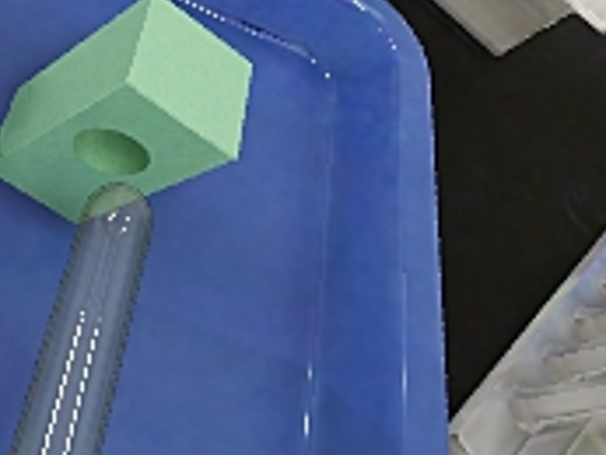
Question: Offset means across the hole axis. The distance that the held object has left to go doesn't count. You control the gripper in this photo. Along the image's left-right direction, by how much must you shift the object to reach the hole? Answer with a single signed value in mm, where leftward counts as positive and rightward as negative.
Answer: +7 mm
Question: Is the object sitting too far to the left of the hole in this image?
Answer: No
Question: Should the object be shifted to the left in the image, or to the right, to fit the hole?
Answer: It should be shifted to the left.
